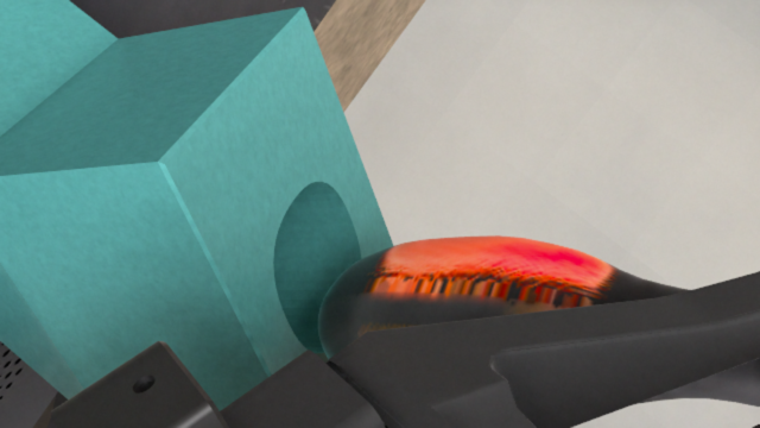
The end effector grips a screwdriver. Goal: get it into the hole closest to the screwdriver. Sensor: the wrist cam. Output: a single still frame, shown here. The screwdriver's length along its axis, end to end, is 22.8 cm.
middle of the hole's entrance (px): (321, 266)
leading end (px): (340, 321)
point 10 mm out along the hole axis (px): (366, 265)
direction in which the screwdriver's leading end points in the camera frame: [-0.83, 0.01, 0.55]
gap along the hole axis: 5 mm
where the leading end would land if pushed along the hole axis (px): (320, 321)
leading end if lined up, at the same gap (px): (341, 266)
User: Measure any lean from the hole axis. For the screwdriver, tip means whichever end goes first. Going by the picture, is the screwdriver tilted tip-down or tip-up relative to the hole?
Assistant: tip-up
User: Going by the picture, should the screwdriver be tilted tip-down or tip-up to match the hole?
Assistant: tip-down
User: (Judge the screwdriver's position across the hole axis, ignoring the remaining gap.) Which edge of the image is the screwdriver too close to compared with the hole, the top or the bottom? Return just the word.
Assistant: bottom
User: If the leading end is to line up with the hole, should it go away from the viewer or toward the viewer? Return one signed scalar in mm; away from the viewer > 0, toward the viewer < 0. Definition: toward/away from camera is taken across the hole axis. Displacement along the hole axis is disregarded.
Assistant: 1
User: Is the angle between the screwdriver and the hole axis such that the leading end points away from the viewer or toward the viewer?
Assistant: away
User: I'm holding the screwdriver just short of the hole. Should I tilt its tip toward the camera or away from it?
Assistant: Toward the camera.
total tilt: 7°
